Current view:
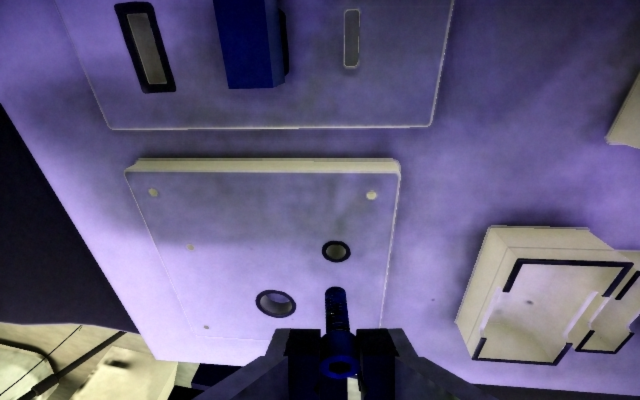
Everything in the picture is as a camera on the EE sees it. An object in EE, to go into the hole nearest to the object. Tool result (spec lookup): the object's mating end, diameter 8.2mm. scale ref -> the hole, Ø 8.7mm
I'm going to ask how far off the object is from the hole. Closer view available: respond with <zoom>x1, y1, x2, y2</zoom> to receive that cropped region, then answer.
<zoom>220, 200, 410, 390</zoom>
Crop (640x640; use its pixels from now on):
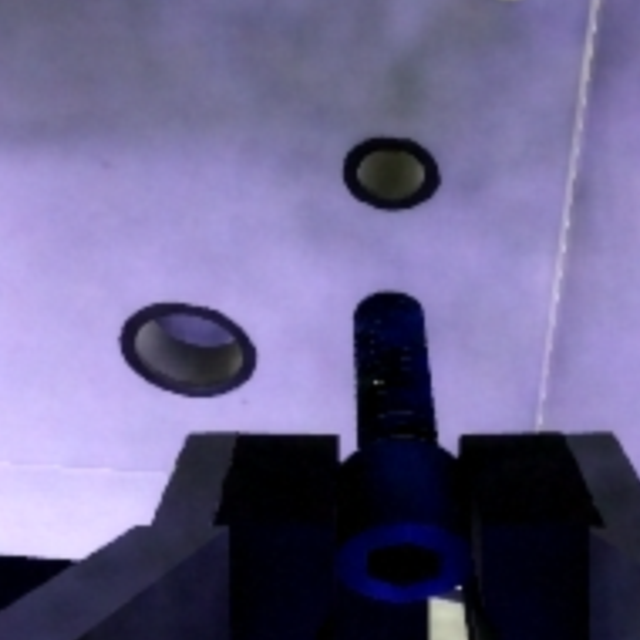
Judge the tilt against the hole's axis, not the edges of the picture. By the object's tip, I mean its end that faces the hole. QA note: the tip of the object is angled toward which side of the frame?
Left
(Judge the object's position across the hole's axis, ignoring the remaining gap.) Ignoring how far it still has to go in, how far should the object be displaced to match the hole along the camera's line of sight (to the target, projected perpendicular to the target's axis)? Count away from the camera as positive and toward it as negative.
-5.3 mm
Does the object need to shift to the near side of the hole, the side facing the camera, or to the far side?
near
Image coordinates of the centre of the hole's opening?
(390, 174)
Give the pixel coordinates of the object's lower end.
(388, 312)
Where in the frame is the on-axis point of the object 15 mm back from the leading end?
(395, 429)
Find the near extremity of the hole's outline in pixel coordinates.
(391, 148)
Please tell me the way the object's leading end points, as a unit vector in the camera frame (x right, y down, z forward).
[0.00, -0.49, 0.87]
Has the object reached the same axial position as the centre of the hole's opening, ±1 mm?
No
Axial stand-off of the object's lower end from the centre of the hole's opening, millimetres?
18.1 mm
